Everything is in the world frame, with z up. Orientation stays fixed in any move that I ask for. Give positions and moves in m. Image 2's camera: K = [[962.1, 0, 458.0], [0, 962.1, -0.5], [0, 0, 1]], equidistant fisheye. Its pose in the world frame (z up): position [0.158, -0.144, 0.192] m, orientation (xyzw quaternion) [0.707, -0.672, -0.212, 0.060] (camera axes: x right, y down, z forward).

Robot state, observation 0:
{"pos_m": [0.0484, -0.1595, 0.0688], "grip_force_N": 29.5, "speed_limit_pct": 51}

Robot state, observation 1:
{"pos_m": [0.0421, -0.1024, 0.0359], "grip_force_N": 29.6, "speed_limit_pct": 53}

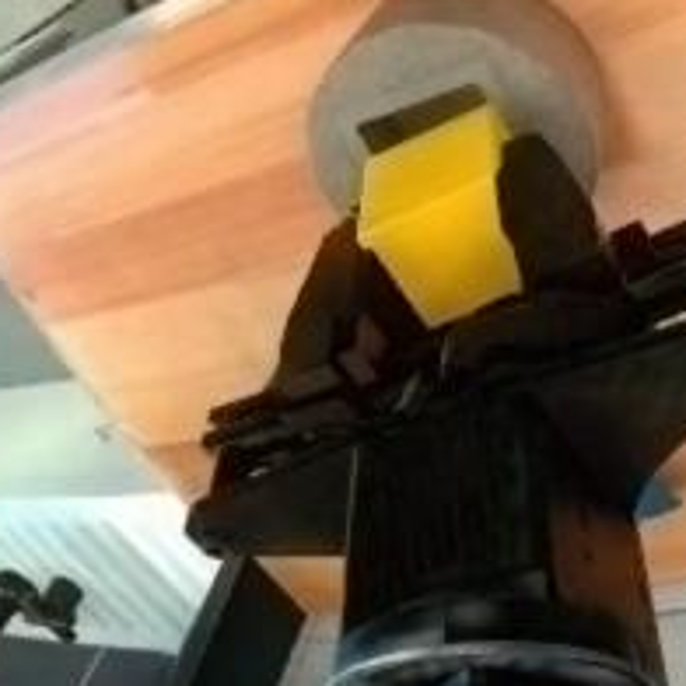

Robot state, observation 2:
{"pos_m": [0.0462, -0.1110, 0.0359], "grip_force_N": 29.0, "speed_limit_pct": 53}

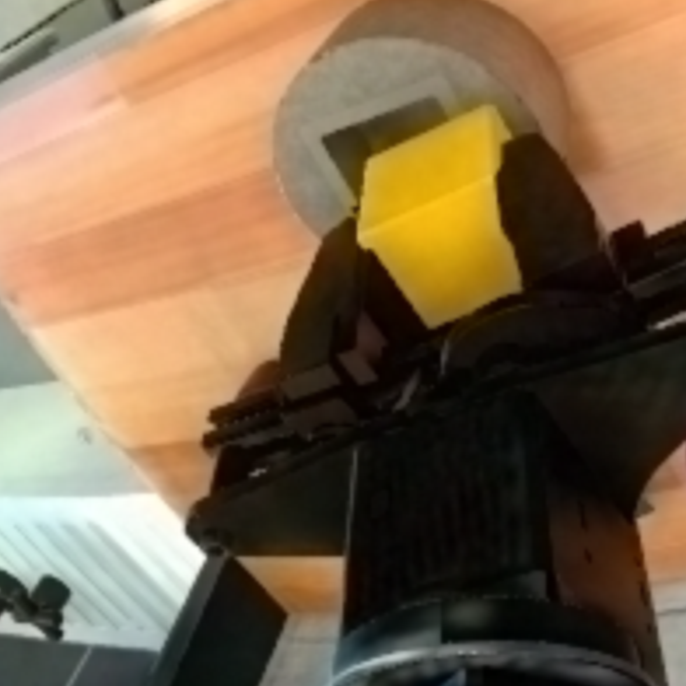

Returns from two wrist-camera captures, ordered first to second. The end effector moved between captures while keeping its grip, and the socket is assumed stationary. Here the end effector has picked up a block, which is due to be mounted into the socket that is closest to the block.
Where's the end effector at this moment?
[0.0462, -0.1110, 0.0359]

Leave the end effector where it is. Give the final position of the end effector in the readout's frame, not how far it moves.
[0.0462, -0.1110, 0.0359]

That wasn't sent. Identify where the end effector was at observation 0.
[0.0484, -0.1595, 0.0688]

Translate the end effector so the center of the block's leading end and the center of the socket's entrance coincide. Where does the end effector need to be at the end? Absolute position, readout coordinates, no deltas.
[0.0437, -0.0981, 0.0309]

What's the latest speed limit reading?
53%
